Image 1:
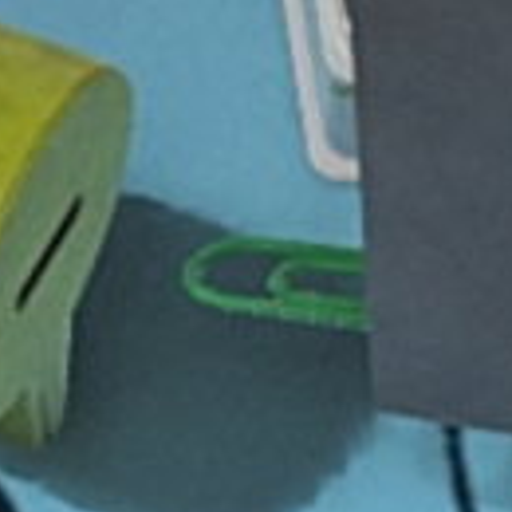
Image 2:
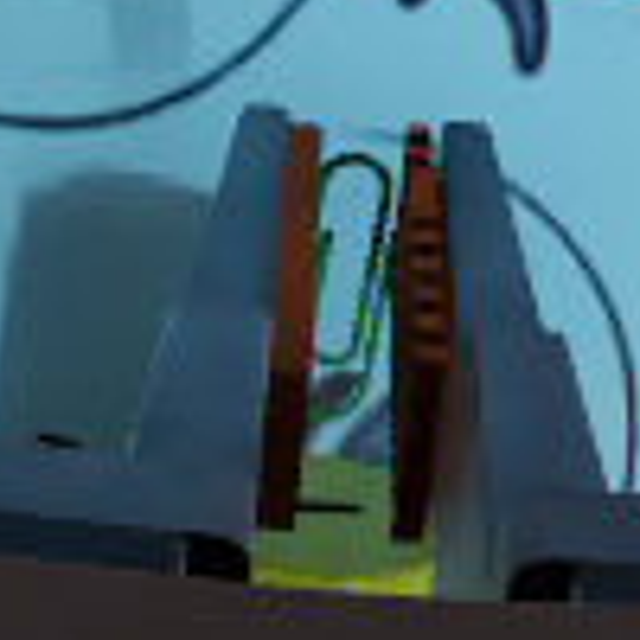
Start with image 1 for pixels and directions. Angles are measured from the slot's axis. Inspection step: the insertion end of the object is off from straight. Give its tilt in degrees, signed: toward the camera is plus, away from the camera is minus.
-13°

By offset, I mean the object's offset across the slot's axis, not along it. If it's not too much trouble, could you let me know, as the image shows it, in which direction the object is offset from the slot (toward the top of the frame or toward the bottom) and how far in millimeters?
Toward the top of the frame, 2.9 mm

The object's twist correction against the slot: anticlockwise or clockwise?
The twist correction is anticlockwise.

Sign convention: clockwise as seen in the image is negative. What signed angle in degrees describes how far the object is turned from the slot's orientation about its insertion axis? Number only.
-17

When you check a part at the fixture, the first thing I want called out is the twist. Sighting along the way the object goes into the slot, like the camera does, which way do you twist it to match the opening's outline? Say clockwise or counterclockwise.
counterclockwise

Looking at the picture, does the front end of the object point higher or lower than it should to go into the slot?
lower

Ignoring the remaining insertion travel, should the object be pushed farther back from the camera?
Yes.

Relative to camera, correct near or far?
Far

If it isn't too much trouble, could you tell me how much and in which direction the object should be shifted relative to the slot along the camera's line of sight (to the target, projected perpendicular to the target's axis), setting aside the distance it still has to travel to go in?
1.3 mm away from the camera
